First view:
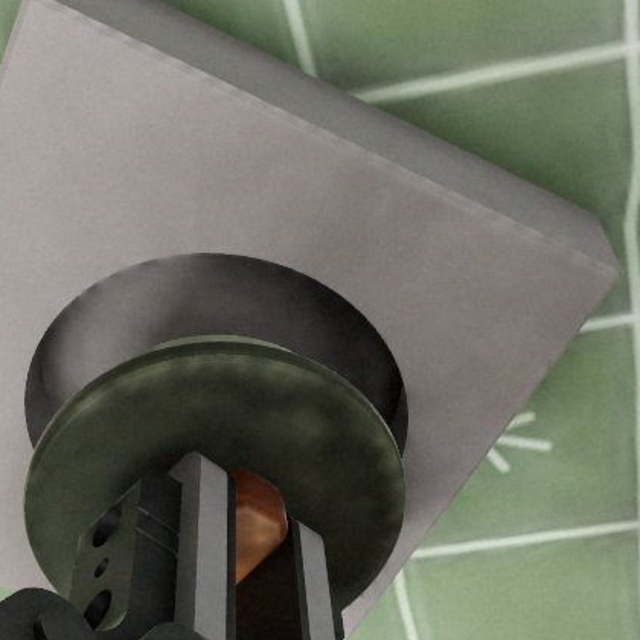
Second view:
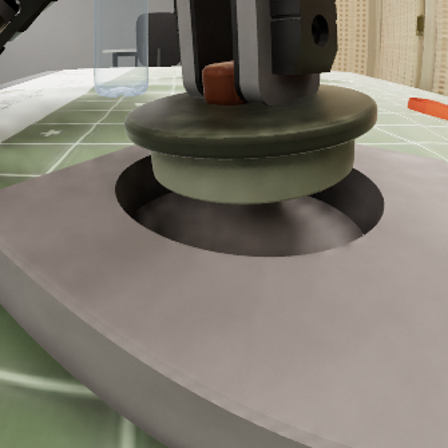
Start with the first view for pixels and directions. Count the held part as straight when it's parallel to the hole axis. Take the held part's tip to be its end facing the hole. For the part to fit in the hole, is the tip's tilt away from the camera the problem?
Yes
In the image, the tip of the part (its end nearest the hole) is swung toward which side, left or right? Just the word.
left
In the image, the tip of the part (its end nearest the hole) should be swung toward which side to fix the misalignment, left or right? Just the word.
right
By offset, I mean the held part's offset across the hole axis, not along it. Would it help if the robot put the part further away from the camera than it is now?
No
